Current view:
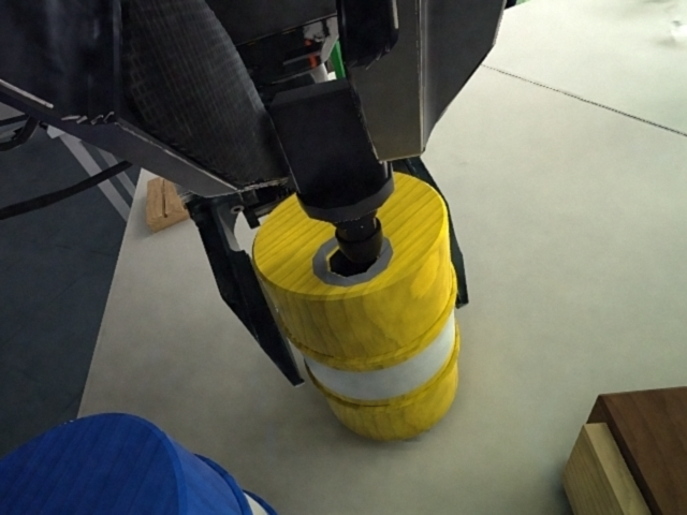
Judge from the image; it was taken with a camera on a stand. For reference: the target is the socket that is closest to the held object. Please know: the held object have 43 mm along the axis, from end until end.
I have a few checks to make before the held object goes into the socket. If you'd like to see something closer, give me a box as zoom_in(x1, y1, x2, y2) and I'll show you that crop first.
zoom_in(230, 60, 490, 320)
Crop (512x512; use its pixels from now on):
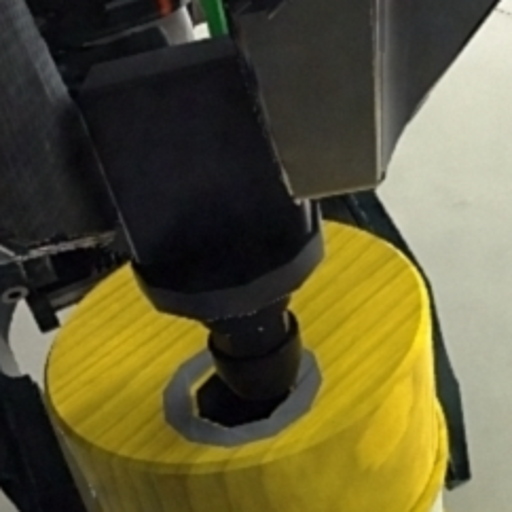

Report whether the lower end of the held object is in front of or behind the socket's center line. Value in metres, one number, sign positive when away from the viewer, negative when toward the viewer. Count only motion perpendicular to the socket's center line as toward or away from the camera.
-0.0008

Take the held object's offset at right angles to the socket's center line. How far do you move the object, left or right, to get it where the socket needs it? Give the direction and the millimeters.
3.5 mm left

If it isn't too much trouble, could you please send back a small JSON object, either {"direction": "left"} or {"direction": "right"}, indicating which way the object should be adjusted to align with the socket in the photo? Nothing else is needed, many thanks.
{"direction": "left"}

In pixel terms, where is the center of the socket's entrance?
(240,386)

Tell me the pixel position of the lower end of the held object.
(264,375)

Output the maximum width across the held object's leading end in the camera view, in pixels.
77 px

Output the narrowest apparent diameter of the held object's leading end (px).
51 px

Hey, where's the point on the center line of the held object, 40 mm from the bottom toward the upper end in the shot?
(181,86)

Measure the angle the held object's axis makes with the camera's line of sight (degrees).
48 deg

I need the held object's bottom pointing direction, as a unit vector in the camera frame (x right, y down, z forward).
[0.24, 0.70, 0.67]

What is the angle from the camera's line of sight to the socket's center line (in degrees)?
49 deg

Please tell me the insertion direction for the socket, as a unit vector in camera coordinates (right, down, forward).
[0.24, 0.72, 0.65]

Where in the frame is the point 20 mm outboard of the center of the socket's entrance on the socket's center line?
(203,266)

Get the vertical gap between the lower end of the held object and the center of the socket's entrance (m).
0.0013 m

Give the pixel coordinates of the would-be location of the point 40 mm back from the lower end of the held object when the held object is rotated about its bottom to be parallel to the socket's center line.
(184,82)

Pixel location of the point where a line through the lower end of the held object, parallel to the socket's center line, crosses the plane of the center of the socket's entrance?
(266,383)

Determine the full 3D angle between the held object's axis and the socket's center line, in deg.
1 deg
